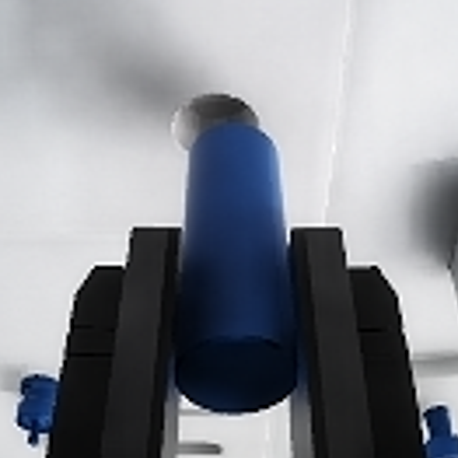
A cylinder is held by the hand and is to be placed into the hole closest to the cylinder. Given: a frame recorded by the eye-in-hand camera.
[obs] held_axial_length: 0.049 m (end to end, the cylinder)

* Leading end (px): x=233, y=160
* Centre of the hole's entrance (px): x=216, y=128
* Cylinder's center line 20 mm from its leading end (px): x=234, y=233
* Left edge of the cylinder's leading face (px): x=187, y=160
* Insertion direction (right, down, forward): [0.03, -0.67, 0.74]
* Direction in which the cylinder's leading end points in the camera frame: [0.04, -0.56, 0.83]
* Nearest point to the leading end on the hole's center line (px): x=215, y=180

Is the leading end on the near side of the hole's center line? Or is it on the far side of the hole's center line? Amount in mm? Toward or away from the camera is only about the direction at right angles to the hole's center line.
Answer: 4.8 mm to the near side

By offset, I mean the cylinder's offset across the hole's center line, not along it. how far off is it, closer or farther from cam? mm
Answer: closer, 4.8 mm

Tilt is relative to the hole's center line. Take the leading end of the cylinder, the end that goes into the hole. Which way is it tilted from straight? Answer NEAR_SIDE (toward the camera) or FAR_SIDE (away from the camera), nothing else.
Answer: FAR_SIDE

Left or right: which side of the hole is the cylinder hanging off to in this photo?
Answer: right

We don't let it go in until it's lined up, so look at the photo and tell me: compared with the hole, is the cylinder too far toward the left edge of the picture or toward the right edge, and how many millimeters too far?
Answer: Toward the right edge, 3.2 mm
